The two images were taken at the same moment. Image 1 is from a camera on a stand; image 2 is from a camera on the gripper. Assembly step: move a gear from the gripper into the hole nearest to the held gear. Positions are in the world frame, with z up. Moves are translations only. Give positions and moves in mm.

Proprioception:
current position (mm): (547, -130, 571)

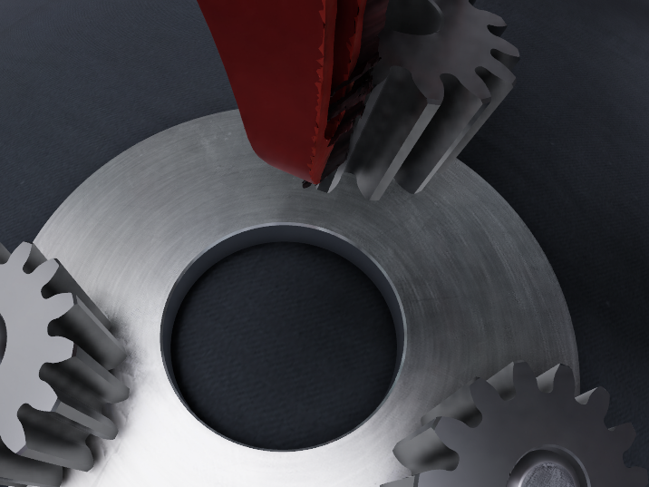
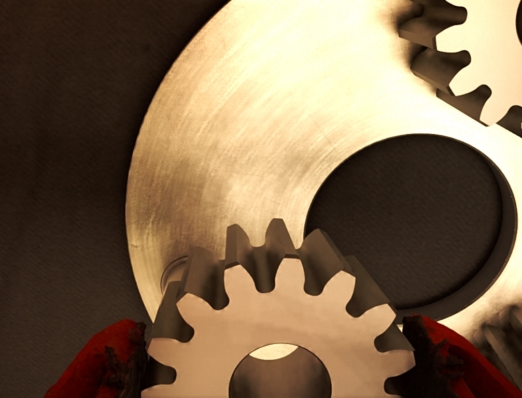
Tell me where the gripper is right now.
(547, -130, 571)

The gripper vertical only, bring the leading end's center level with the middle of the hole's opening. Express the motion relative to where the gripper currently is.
(0, 0, -29)
